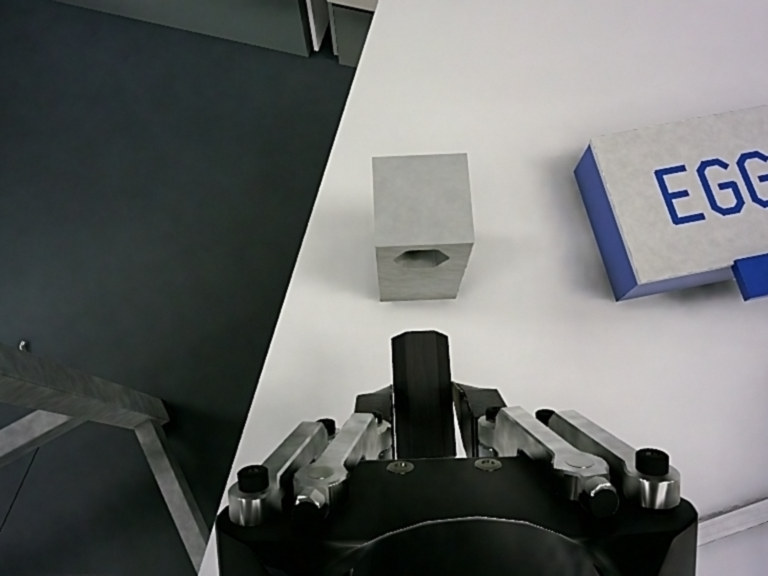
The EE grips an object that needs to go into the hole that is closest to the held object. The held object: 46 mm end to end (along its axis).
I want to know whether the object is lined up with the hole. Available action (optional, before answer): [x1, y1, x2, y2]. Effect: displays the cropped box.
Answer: [220, 220, 520, 520]
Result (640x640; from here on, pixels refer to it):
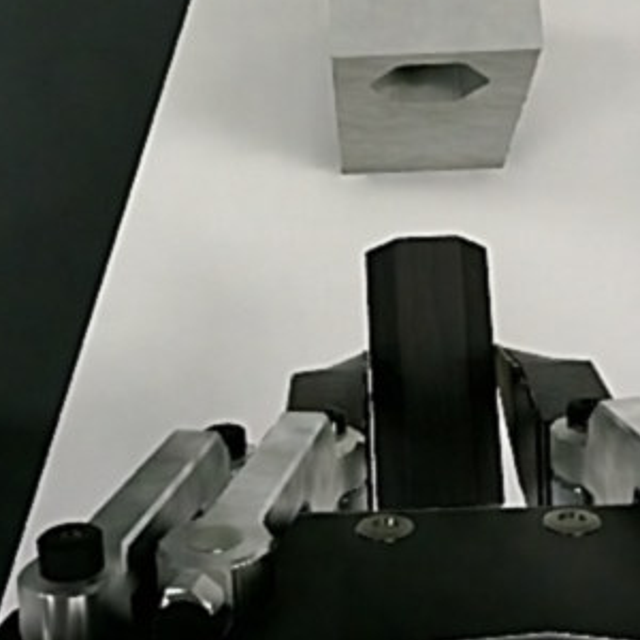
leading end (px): (425, 247)
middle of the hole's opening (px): (429, 83)
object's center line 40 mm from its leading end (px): (438, 473)
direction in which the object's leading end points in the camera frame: [-0.04, -0.96, 0.29]
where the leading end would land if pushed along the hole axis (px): (415, 68)
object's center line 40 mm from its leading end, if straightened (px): (438, 473)

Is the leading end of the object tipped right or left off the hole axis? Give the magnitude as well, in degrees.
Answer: 0 deg

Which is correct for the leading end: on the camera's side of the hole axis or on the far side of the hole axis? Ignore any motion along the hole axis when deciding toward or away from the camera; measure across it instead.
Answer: camera's side

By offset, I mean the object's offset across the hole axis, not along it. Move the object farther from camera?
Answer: Yes

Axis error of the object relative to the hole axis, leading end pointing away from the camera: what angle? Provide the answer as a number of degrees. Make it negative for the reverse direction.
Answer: -1
